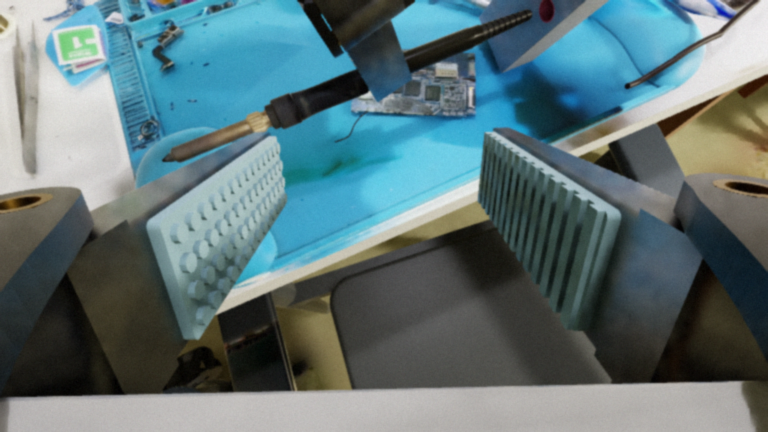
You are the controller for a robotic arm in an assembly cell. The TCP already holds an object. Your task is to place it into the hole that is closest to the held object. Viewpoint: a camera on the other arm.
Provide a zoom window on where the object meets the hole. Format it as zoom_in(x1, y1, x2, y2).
zoom_in(470, 0, 570, 100)
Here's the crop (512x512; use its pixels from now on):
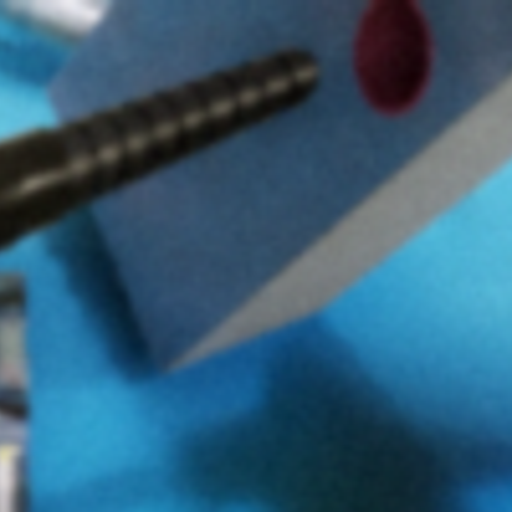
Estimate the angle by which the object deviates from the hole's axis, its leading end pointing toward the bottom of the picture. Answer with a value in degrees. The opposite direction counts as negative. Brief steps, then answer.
Leading end at (305, 72)
30 mm back along its center line: (91, 158)
If it were straight, that would be at (90, 154)
The difference has a component of 4.0 px toward the bottom of the picture
At about 9.22 px/mm, that's 4.0 / 9.22 = 0.4 mm
Its tail end leans asin(0.4 / 30) = 1° that way, so its leading end points toward the top of the picture
Answer: -1
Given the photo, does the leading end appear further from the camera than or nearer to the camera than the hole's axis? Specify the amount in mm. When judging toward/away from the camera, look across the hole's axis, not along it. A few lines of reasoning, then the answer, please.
Leading end at (305, 72), hole at (392, 55)
Gap along the axis ≈ 6.4 mm
Pushed straight in, it lands at (349, 55)
Its miss has a component of 42.9 px further from the camera
Scale that way ≈ 6.2 px/mm
Offset = 42.9 / 6.2 = 6.9 mm
Answer: further, 6.9 mm
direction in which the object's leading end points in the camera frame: [0.90, -0.42, 0.13]
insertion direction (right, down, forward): [0.90, -0.40, 0.14]
